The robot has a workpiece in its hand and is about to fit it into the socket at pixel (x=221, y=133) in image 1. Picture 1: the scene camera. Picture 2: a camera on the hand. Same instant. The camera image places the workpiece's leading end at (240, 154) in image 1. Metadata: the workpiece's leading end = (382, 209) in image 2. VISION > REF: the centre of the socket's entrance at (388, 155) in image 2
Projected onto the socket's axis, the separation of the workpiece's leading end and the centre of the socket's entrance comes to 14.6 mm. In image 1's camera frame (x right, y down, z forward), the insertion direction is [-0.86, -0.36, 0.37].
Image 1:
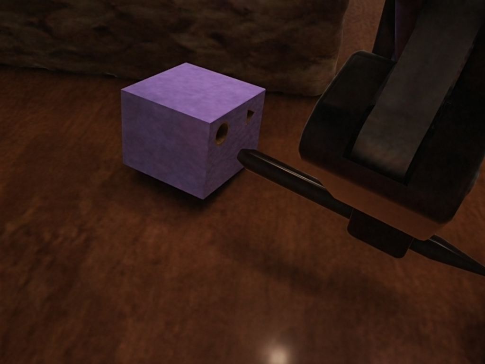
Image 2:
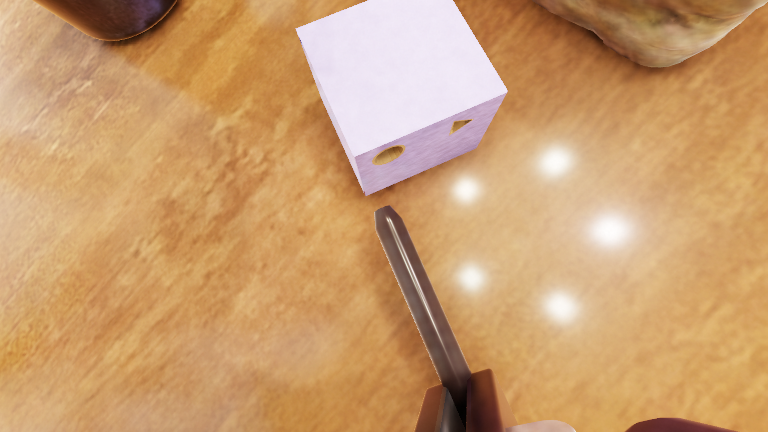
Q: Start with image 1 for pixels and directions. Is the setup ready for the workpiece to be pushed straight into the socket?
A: Not yet. Swing the workpiece's rear end 4 deg up in the image, pivoting on its leading end. Shift the workpiece 5 mm up in the image and 7 mm away from the camera. Then guide it straight in.
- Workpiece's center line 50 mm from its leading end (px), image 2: (454, 373)
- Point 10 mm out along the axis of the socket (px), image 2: (402, 183)
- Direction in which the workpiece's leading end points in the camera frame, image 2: [-0.40, -0.90, 0.16]
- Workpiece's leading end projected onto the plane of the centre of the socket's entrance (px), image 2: (363, 167)
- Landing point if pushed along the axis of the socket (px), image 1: (210, 142)

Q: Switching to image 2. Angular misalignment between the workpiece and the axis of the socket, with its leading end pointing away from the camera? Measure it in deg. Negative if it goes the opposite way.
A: -4

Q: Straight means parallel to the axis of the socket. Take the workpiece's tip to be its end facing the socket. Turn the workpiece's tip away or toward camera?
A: away
